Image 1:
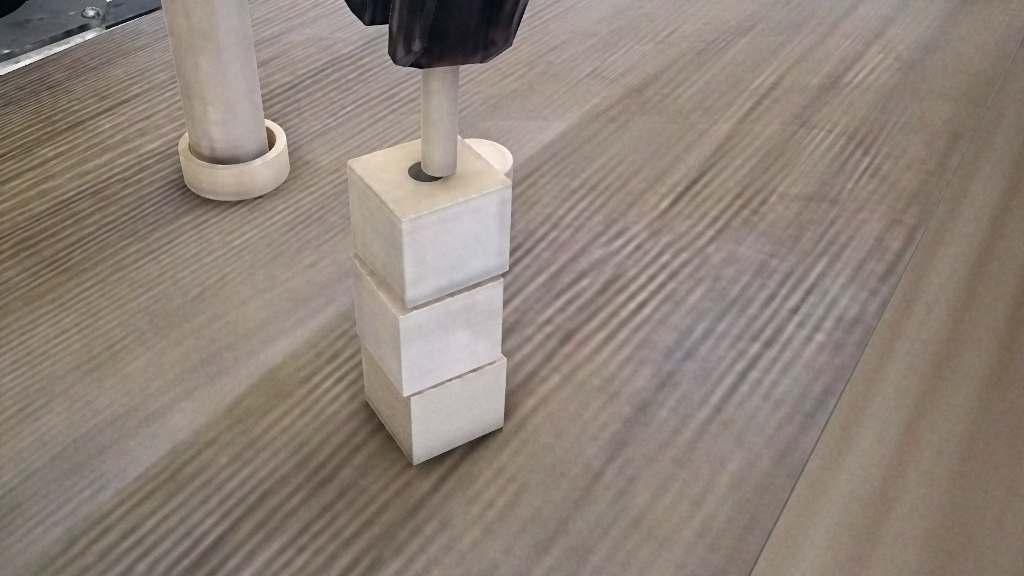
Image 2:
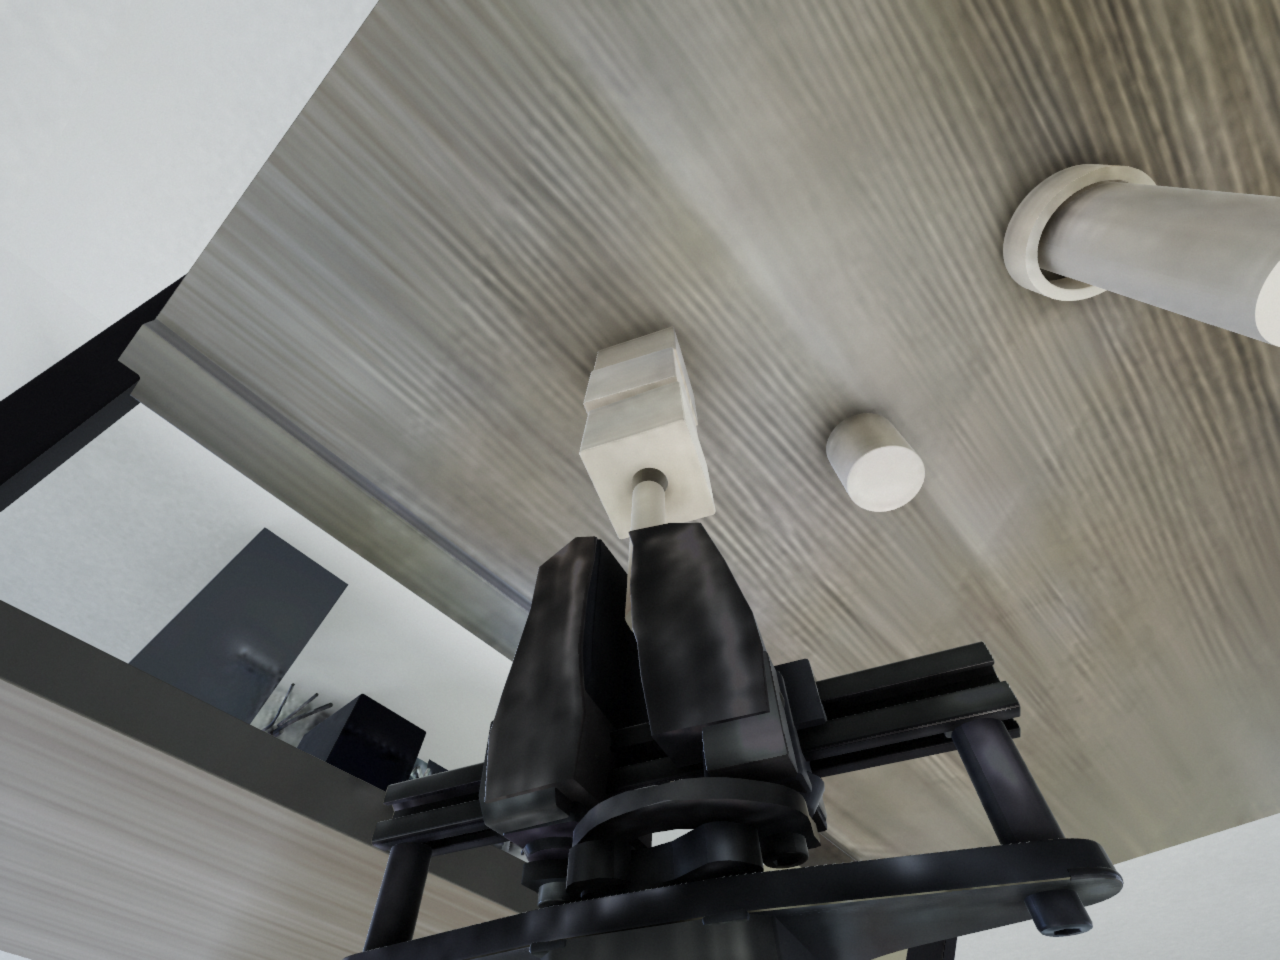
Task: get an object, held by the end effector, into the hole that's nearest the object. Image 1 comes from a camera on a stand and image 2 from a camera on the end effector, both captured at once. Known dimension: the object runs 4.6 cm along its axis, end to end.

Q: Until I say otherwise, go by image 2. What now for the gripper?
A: Shift the object 3 mm toward the camera. Then slide it straight in.

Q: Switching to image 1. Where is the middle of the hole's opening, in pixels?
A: (427, 170)

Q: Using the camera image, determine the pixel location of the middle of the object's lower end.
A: (439, 167)

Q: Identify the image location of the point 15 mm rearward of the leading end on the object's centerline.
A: (439, 113)

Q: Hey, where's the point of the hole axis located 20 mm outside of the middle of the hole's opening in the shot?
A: (425, 96)

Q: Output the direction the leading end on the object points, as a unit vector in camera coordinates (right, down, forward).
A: [-0.06, 0.77, 0.64]

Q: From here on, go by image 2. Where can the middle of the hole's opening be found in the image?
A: (649, 483)

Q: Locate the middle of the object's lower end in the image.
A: (648, 493)

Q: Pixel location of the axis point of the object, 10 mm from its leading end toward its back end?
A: (648, 515)

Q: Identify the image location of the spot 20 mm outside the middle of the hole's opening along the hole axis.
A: (649, 526)

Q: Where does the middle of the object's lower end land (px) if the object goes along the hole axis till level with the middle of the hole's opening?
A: (648, 492)

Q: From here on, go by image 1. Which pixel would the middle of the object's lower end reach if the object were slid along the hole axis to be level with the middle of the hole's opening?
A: (439, 170)
